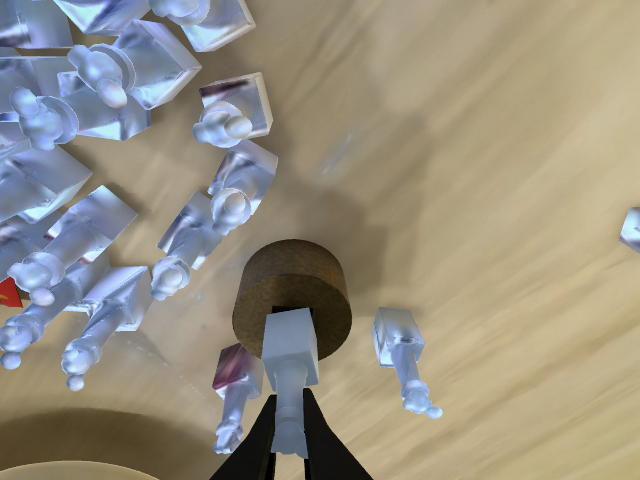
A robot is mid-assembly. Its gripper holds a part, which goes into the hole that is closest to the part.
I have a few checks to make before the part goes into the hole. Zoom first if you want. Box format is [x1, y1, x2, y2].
[190, 270, 400, 480]
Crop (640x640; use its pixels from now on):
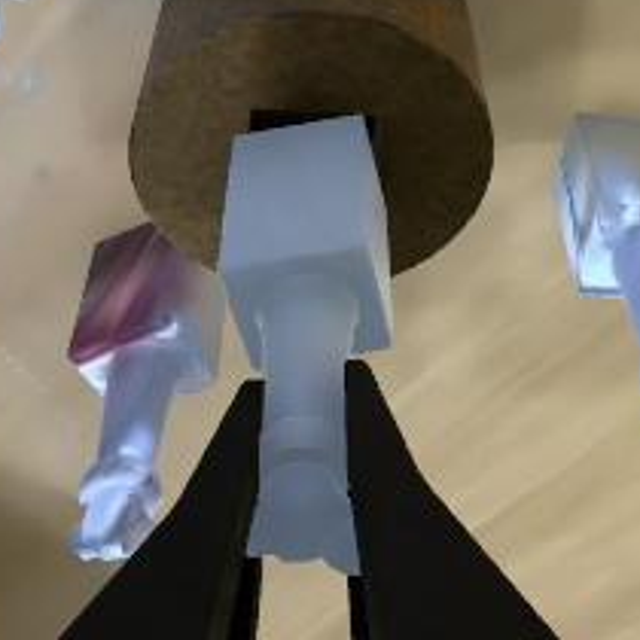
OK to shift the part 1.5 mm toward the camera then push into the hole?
No. Twist the part 17 degrees clockwise, as seen from its back end. Then make that move, and slide it straight in.
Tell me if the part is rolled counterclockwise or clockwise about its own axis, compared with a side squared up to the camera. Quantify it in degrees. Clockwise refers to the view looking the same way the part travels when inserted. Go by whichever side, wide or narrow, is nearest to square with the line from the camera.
counterclockwise, 14 degrees
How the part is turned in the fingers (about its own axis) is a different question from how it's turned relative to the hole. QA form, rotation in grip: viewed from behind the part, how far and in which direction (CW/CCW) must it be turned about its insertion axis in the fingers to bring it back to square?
12° CW
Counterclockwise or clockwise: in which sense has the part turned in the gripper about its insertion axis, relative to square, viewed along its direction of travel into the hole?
Counterclockwise
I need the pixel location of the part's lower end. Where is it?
(311, 172)
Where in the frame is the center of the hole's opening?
(313, 164)
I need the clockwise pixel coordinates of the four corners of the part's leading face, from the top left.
(232, 133), (362, 111), (386, 209), (263, 230)
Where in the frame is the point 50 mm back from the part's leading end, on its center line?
(304, 403)
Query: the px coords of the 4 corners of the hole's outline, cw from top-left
(250, 108), (386, 116), (371, 217), (242, 210)
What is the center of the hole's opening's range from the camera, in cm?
21.0 cm
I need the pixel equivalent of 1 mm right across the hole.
5.4
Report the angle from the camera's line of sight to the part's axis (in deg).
41 degrees
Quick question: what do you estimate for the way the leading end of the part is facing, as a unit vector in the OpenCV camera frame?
[-0.05, -0.46, 0.89]
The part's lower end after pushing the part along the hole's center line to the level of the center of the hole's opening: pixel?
(311, 170)
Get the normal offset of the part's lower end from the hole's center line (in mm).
1.5 mm
